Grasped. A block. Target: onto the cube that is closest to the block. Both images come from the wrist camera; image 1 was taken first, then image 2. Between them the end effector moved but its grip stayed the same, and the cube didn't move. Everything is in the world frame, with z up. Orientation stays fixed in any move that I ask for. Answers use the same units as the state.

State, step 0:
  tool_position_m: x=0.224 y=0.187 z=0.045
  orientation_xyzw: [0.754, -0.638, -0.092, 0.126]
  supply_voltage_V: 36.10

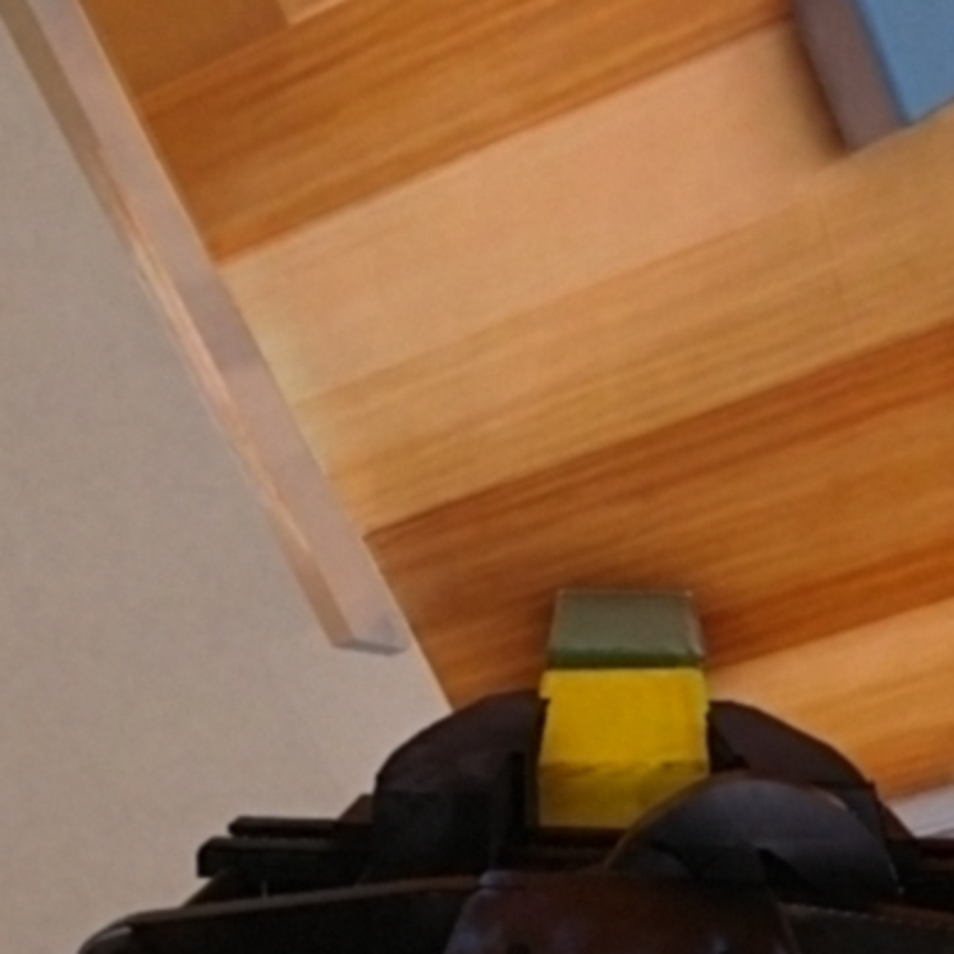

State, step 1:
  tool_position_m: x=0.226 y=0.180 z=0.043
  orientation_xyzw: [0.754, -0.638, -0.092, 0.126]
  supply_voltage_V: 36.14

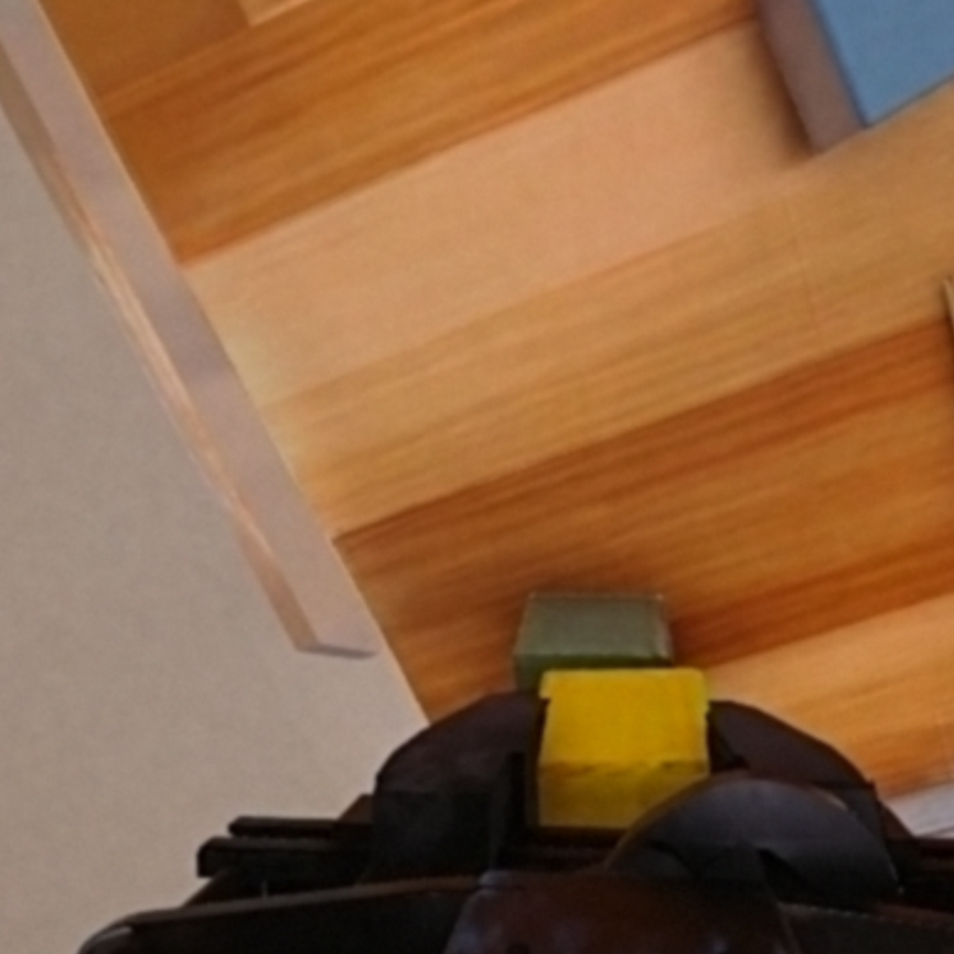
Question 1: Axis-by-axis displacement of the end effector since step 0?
x=0.002 y=-0.007 z=-0.002

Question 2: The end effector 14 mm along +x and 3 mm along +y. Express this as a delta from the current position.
x=0.014 y=0.003 z=0.000

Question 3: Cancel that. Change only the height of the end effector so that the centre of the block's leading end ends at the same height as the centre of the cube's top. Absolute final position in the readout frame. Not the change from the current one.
x=0.226 y=0.180 z=0.038
